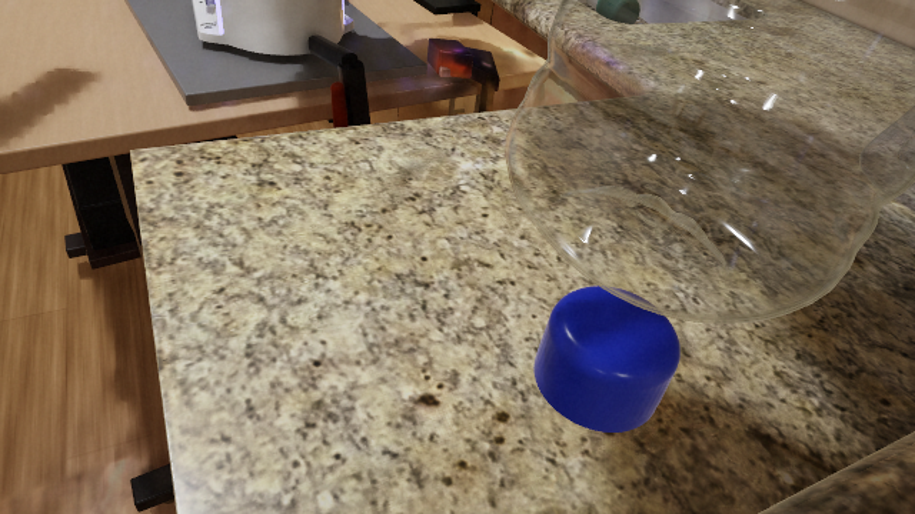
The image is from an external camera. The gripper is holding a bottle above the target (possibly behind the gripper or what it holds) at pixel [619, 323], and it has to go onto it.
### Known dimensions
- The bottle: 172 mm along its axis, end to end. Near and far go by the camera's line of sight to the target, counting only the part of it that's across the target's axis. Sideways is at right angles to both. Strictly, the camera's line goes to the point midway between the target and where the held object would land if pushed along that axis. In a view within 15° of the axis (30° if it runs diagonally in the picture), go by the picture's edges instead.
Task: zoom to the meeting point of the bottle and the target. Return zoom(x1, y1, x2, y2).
zoom(415, 0, 915, 500)
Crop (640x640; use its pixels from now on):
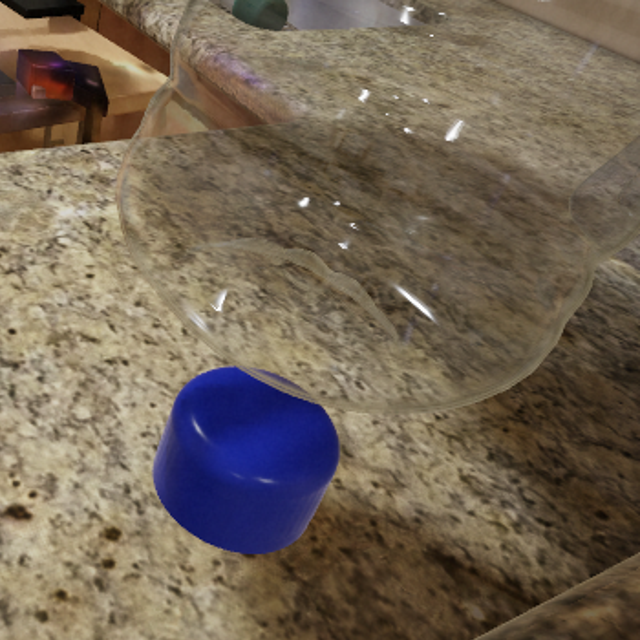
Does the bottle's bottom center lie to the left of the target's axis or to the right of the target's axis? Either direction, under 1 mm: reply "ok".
Left
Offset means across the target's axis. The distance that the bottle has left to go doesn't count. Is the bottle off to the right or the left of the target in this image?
The left
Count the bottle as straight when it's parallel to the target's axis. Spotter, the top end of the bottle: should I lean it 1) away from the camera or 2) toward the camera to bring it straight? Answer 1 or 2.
2
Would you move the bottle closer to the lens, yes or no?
Yes
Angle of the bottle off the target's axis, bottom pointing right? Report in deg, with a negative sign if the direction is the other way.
-6
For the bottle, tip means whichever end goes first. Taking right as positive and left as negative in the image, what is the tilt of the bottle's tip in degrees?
-6°
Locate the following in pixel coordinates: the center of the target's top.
[261, 414]
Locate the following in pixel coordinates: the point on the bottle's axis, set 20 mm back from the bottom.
[349, 200]
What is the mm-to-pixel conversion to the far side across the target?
3.7
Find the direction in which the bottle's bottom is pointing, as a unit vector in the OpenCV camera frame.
[-0.30, 0.79, 0.53]
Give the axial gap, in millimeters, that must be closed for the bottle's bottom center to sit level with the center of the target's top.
22.2 mm
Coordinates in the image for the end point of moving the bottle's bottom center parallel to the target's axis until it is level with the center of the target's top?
[247, 405]
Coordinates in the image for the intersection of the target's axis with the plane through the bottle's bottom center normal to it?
[303, 319]
